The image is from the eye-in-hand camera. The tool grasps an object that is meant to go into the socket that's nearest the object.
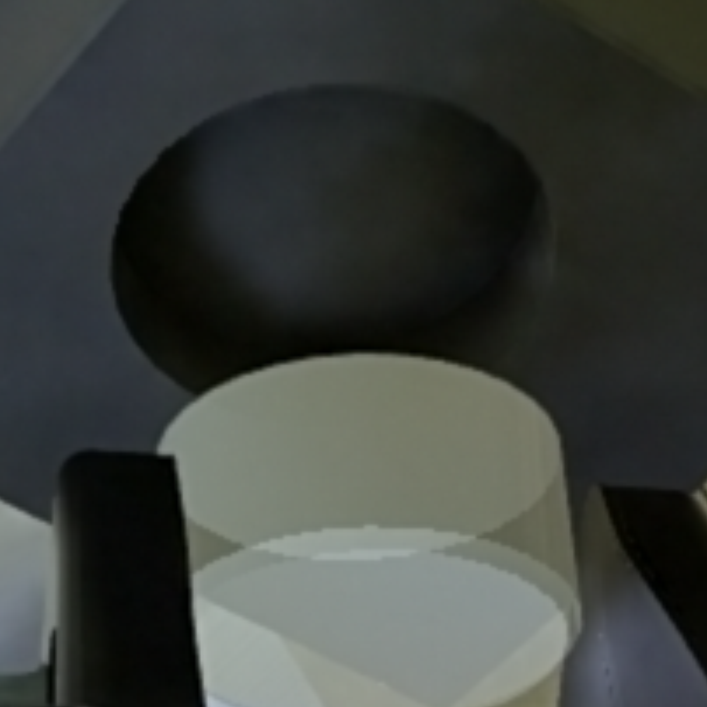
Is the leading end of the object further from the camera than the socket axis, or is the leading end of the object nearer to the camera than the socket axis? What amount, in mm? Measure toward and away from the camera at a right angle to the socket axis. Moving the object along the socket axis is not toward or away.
further, 11.1 mm
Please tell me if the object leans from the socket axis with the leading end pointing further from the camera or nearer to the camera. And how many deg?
nearer, 14.8°
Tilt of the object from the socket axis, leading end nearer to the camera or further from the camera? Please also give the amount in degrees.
nearer, 14.8°
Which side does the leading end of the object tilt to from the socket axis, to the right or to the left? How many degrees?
right, 3.9°
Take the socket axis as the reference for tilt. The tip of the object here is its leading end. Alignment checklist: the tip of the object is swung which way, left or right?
right
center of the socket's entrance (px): (332, 262)
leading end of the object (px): (357, 463)
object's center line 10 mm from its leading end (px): (366, 601)
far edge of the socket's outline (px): (355, 424)
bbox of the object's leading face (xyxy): [156, 354, 560, 560]
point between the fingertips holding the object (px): (362, 603)
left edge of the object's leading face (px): (157, 476)
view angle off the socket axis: 41.0°
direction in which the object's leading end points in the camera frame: [0.01, -0.74, 0.67]
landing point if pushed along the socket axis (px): (346, 383)
